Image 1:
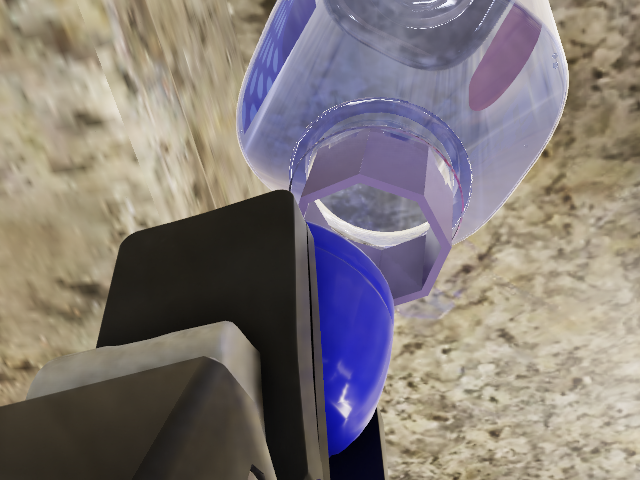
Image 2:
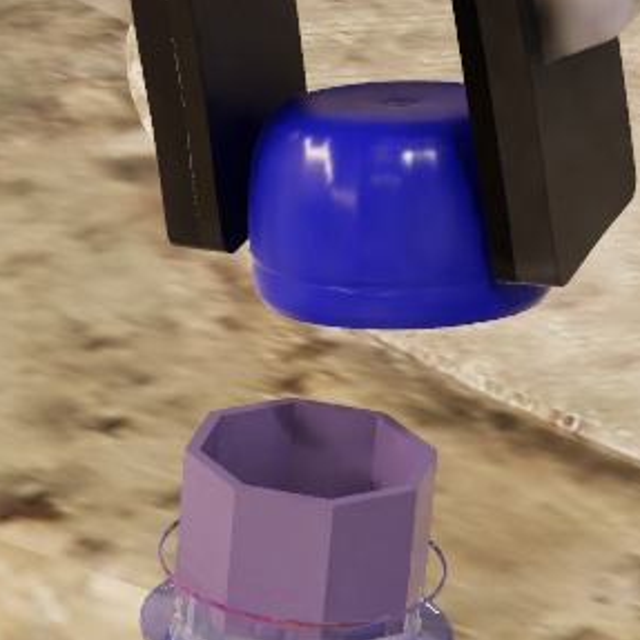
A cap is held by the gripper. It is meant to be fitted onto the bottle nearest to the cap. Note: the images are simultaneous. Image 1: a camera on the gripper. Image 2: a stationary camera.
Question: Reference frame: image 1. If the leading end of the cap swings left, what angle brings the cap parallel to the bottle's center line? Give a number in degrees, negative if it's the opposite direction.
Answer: 0
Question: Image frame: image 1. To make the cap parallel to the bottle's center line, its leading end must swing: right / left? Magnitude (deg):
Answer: 0°
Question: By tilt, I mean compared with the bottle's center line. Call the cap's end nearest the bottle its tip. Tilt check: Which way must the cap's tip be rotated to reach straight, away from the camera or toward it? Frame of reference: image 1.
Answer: The tip must be rotated 11° away from the camera.
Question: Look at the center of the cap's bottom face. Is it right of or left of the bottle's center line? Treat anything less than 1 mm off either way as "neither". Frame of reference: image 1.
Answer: Left
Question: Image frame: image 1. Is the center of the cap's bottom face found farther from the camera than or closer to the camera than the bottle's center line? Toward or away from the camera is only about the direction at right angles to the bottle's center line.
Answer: Closer
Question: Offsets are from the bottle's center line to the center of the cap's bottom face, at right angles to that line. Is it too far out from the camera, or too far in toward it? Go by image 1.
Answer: Too far in toward the camera, 1 mm.
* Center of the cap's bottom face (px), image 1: (286, 289)
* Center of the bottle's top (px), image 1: (366, 247)
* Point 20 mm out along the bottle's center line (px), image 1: (349, 329)
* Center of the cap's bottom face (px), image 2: (405, 295)
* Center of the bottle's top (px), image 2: (312, 450)
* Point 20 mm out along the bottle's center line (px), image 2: (327, 273)
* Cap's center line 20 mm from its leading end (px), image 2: (400, 106)
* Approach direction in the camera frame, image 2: [-0.08, 0.91, 0.41]
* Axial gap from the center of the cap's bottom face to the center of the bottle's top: 16 mm
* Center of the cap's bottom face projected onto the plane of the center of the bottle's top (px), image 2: (392, 434)
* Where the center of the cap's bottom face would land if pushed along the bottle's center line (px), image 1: (306, 228)
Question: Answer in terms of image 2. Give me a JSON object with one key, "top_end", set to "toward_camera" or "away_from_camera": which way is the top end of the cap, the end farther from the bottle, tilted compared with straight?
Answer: {"top_end": "away_from_camera"}
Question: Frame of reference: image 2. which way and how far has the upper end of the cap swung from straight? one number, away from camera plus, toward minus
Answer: +9°
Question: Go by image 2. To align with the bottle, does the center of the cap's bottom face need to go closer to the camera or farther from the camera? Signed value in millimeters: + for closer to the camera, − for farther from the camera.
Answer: +6
